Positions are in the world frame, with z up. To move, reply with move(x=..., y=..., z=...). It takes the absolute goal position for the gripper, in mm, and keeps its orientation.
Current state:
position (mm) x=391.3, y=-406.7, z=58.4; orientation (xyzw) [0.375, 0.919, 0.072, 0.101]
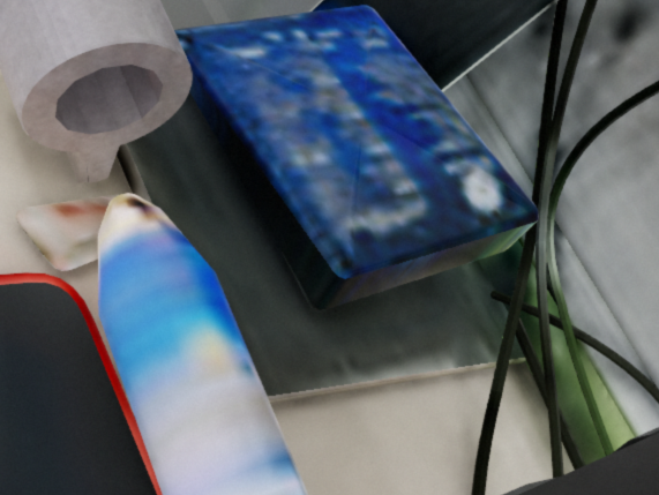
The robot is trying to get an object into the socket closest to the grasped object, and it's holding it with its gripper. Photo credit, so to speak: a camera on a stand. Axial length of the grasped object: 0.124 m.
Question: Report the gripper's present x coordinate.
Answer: 391.3
